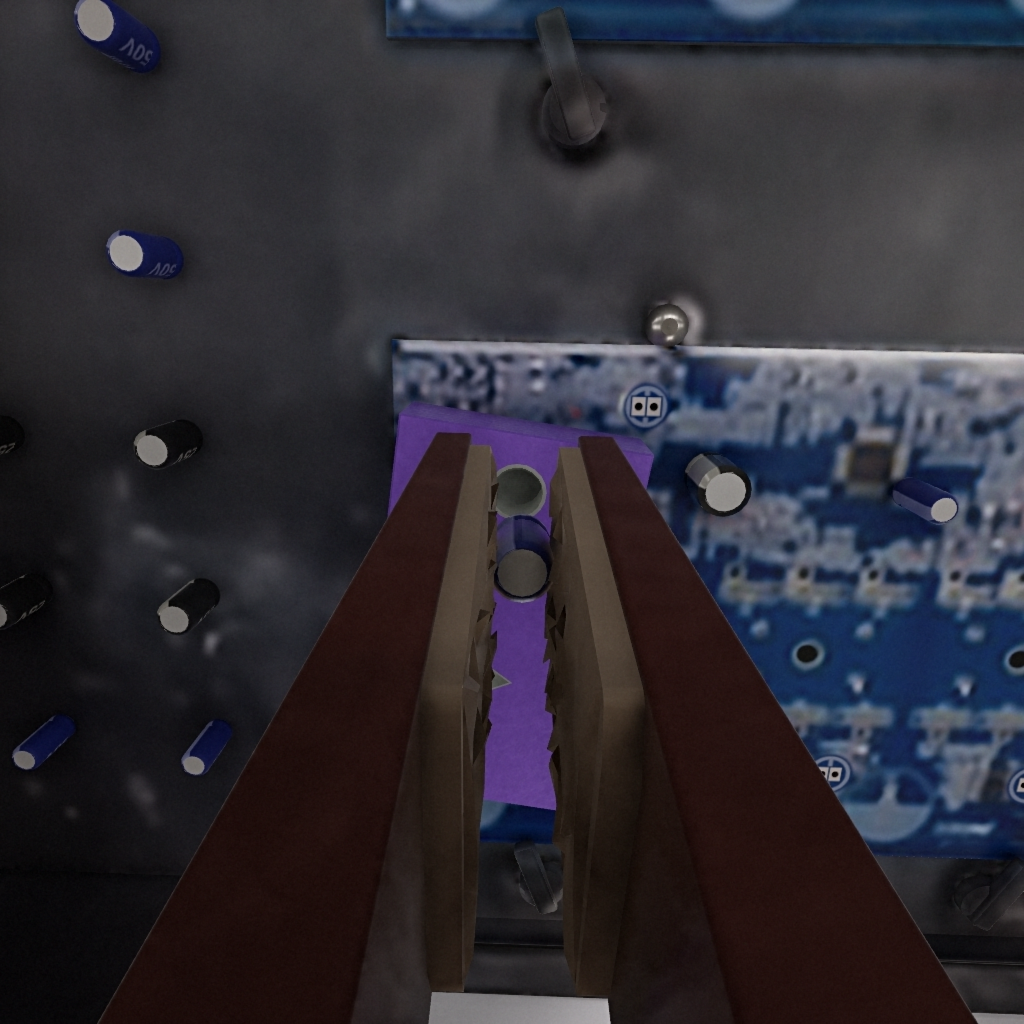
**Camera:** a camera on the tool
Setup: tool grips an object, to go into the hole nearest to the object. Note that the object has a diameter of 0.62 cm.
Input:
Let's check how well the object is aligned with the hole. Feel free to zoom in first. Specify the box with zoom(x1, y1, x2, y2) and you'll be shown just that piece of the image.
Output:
zoom(400, 390, 640, 630)
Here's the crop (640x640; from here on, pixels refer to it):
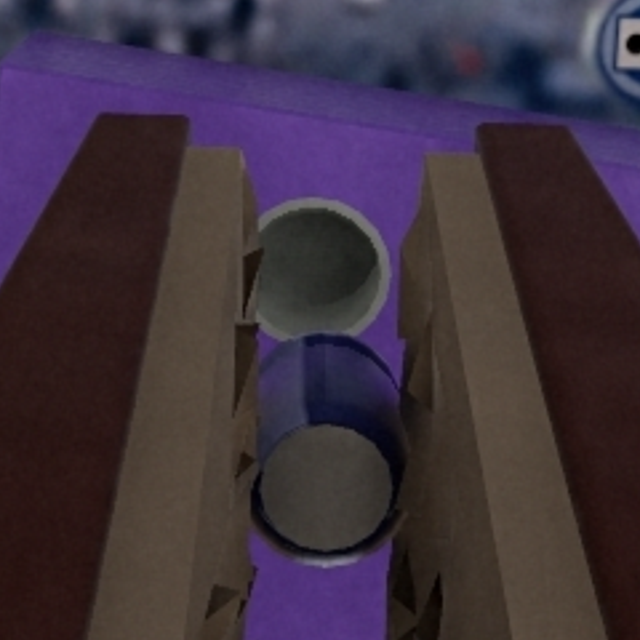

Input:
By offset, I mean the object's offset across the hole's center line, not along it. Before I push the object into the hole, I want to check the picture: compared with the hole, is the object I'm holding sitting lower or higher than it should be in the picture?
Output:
higher

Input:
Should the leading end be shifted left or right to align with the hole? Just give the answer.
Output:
Left

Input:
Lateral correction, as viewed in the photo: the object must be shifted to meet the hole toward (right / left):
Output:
Left

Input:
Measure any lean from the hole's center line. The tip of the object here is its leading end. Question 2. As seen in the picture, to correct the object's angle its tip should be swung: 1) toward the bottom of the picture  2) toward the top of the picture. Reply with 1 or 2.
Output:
2
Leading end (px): (323, 402)
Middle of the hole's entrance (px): (312, 273)
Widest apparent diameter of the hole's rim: 136 px
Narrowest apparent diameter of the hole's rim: 130 px
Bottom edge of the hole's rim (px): (312, 339)
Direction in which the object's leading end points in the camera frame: [0.00, -0.24, 0.97]
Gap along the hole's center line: 26 mm
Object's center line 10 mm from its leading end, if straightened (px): (320, 493)
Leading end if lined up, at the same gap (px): (301, 440)
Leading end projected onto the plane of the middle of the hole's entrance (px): (328, 244)
